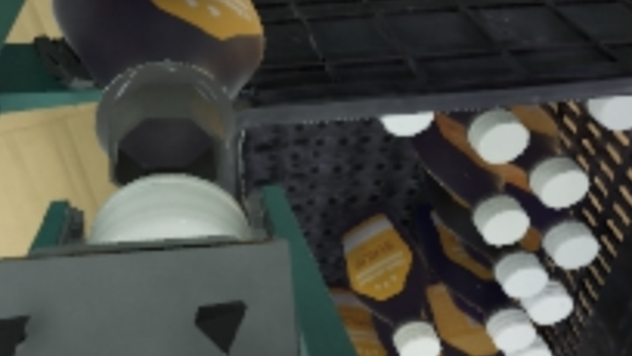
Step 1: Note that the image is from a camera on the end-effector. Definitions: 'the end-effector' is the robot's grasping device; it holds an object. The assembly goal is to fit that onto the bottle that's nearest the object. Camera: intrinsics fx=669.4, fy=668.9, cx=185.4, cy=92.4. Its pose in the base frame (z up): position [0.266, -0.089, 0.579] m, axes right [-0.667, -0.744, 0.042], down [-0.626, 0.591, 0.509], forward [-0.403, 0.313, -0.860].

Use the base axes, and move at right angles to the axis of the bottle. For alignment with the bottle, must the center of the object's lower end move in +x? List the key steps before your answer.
Move right ≈ 0.0 mm, along [-0.66, -0.75, 0.00]
Move away from the camera ≈ -5.4 mm, along [-0.75, 0.66, 0.00]
x: 0.0 × -0.66 + -5.4 × -0.75 = 4.1 mm
Answer: yes

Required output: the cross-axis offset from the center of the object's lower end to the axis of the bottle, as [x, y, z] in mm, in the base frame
[4.1, -3.6, 0.0]

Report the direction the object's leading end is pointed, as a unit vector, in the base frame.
[-0.13, 0.11, -0.99]

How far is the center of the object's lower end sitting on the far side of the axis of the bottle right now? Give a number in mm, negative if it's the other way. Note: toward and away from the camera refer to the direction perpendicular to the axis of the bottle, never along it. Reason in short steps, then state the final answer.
Leading end at (170, 244), bottle at (167, 162)
Gap along the axis ≈ 24.0 mm
Pushed straight on, it lands at (168, 179)
Its miss has a component of 16.9 px away from the camera
Scale that way ≈ 3.12 px/mm
Offset = 16.9 / 3.12 = 5.4 mm
Answer: +5.4

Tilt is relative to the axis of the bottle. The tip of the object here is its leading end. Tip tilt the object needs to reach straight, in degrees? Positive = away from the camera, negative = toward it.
-10°

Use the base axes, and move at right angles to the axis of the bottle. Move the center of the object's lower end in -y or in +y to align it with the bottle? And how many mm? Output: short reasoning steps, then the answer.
Move right ≈ 0.0 mm, along [-0.66, -0.75, 0.00]
Move away from the camera ≈ -5.4 mm, along [-0.75, 0.66, 0.00]
y: 0.0 × -0.75 + -5.4 × 0.66 = -3.6 mm
Answer: 3.6 mm -y

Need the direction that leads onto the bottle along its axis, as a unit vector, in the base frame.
[0.00, 0.00, -1.00]
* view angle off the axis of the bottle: 37 deg
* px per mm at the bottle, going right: 3.9
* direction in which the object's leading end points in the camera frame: [-0.03, -0.36, 0.93]
